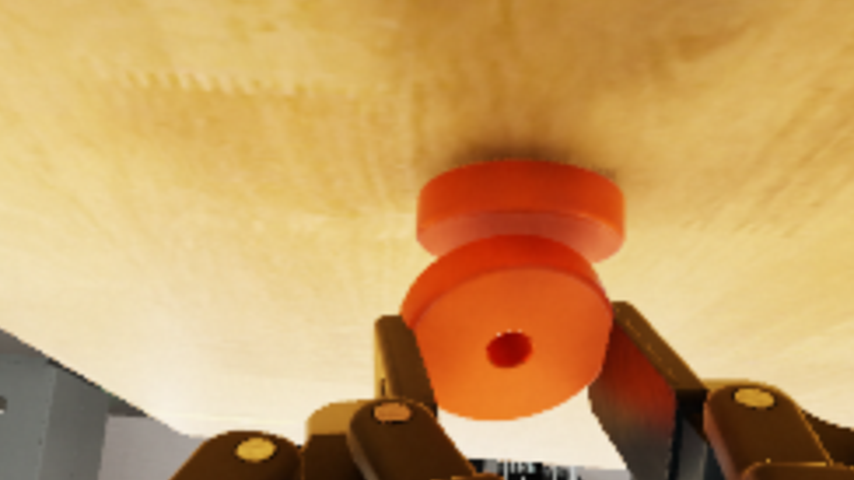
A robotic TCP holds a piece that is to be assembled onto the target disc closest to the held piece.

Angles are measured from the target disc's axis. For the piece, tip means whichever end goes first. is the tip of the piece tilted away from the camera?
yes

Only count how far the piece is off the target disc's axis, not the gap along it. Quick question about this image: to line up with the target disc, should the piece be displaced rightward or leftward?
It should be displaced rightward.

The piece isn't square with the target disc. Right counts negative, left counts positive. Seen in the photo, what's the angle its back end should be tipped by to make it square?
12°

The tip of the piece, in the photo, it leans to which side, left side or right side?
left

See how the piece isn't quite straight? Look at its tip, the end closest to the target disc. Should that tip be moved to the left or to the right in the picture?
Right
